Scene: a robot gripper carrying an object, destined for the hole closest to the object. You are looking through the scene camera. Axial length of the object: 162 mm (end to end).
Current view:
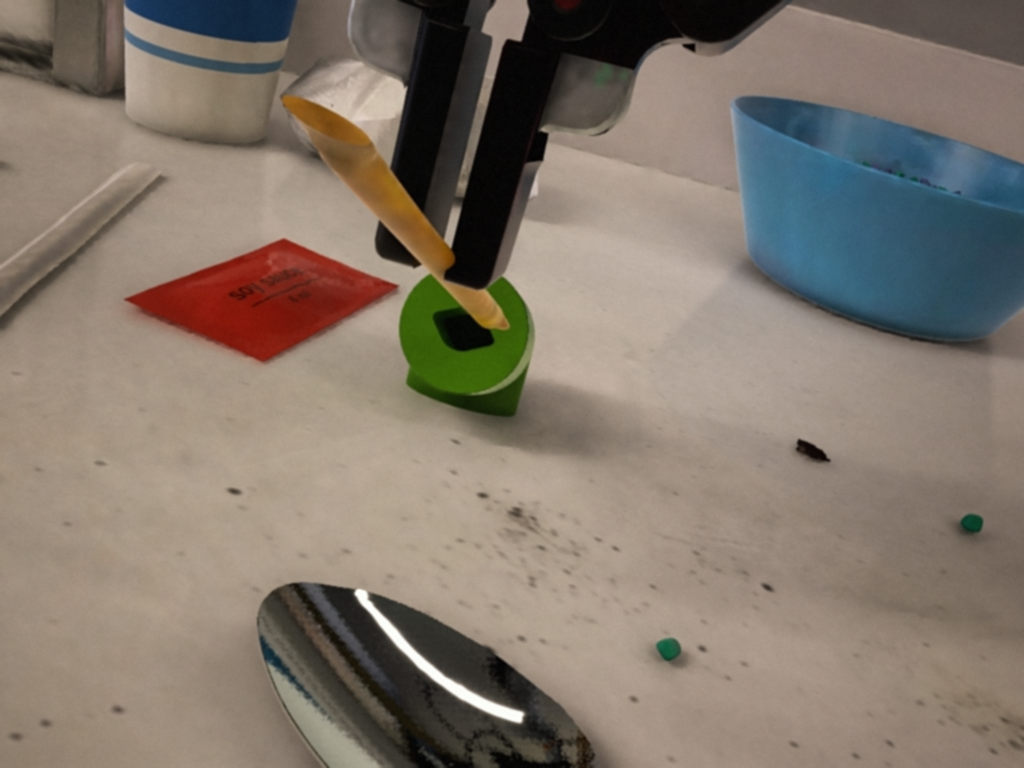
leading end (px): (492, 319)
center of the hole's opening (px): (463, 328)
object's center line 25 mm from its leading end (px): (481, 306)
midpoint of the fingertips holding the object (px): (445, 268)
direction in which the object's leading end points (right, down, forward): [0.08, 0.05, 1.00]
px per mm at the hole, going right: 3.9
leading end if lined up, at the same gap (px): (455, 324)
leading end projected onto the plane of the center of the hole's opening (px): (497, 323)
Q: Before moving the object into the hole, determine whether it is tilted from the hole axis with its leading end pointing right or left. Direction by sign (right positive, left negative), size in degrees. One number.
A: 0
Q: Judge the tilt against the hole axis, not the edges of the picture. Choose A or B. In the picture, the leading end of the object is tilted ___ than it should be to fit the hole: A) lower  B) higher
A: A
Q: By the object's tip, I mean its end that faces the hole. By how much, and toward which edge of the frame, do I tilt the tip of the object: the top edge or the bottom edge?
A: 2° toward the top edge
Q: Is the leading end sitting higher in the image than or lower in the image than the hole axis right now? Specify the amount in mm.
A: 1.3 mm higher
